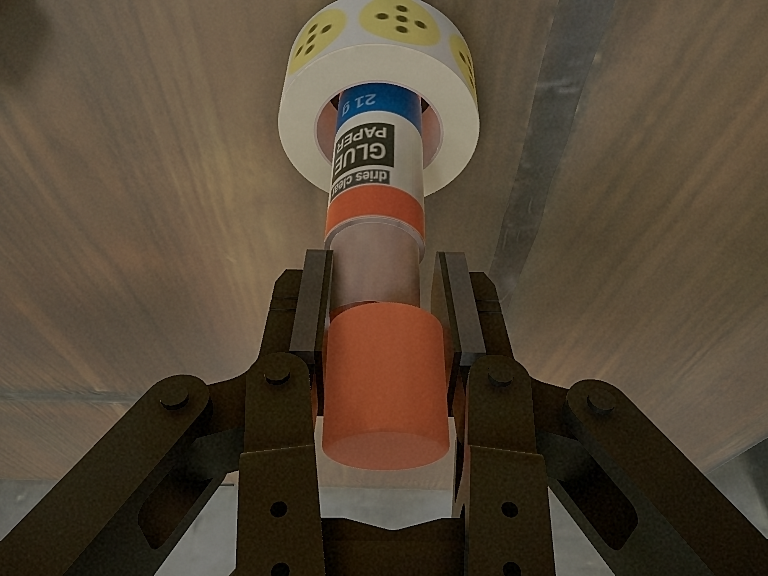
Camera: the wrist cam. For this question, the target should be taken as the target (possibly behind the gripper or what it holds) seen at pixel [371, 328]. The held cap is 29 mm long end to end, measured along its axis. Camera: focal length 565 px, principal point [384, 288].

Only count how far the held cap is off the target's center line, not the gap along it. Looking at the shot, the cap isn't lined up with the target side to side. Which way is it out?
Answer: Right
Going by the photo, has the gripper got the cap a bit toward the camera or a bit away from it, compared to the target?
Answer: A bit toward the camera, 3.0 mm.
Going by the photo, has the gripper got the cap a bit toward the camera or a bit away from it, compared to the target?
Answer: A bit toward the camera, 3.0 mm.
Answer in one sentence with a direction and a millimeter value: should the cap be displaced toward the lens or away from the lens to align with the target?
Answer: It should be displaced 3.0 mm away from the lens.
